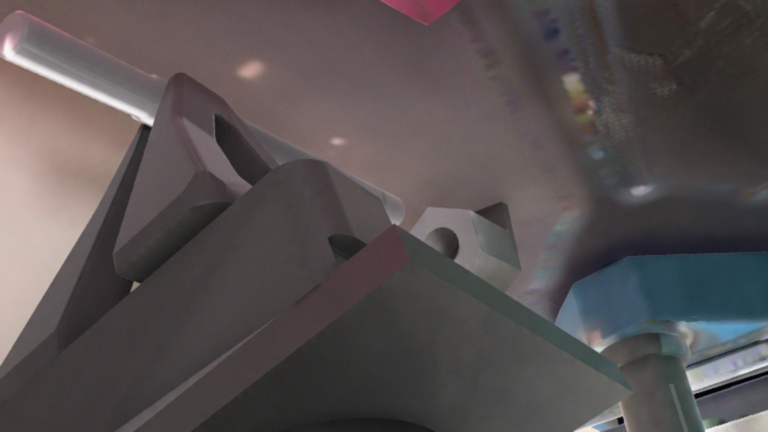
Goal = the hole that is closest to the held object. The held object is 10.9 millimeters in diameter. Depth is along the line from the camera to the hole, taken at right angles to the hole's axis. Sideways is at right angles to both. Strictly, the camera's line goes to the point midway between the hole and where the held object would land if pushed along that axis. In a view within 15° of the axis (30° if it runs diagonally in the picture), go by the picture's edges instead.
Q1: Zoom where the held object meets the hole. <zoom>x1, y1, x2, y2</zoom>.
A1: <zoom>340, 180, 470, 310</zoom>
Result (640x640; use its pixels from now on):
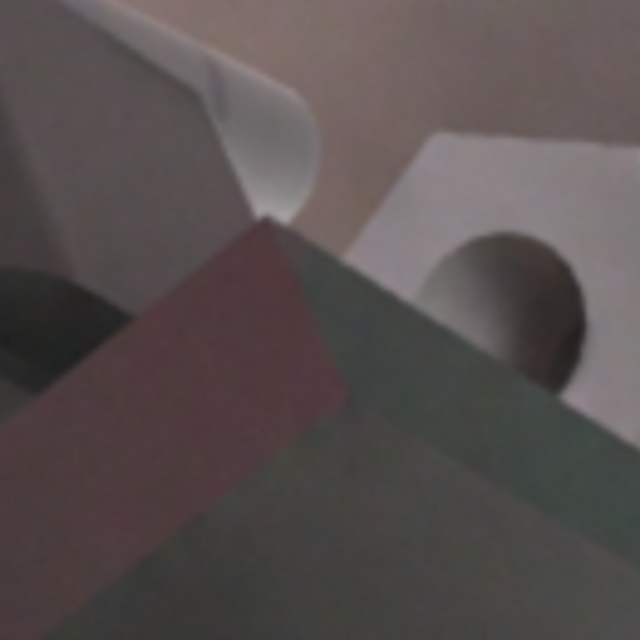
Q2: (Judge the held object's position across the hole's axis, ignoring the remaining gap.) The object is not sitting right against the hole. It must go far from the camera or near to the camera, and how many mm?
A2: Near to the camera, by 7.4 mm.
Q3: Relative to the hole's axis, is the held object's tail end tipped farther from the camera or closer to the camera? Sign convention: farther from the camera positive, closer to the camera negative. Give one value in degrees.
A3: -0.5
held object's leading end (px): (253, 164)
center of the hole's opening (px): (494, 332)
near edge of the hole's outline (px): (575, 370)
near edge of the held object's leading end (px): (317, 193)
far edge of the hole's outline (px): (414, 295)
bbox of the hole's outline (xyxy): [404, 231, 586, 434]
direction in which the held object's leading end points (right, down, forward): [0.53, 0.24, 0.81]
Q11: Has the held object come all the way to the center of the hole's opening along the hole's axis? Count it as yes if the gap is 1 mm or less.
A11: no
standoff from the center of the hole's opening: 23.7 mm
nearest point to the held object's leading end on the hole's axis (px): (316, 252)
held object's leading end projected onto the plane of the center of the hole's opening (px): (432, 249)
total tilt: 0.5 deg
